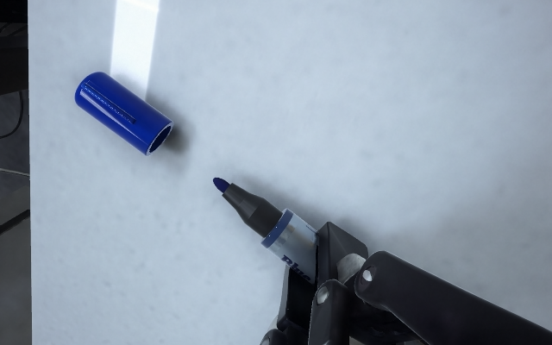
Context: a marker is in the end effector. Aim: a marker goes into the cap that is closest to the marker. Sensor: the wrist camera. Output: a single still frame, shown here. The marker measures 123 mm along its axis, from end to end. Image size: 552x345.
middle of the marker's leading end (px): (213, 178)
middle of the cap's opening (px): (160, 139)
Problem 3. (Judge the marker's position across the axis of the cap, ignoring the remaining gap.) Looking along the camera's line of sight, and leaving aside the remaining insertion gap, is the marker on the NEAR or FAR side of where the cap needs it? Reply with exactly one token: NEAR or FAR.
NEAR
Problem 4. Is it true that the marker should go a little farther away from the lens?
Yes
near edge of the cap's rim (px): (157, 136)
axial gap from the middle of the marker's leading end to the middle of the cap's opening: 26.8 mm
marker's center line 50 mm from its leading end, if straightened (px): (310, 249)
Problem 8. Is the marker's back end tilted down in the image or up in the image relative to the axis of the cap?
down
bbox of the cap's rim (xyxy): [149, 125, 170, 152]
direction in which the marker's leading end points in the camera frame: [-0.78, -0.62, -0.03]
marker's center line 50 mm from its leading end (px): (310, 254)
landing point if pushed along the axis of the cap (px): (158, 138)
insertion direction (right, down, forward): [-0.80, -0.60, -0.10]
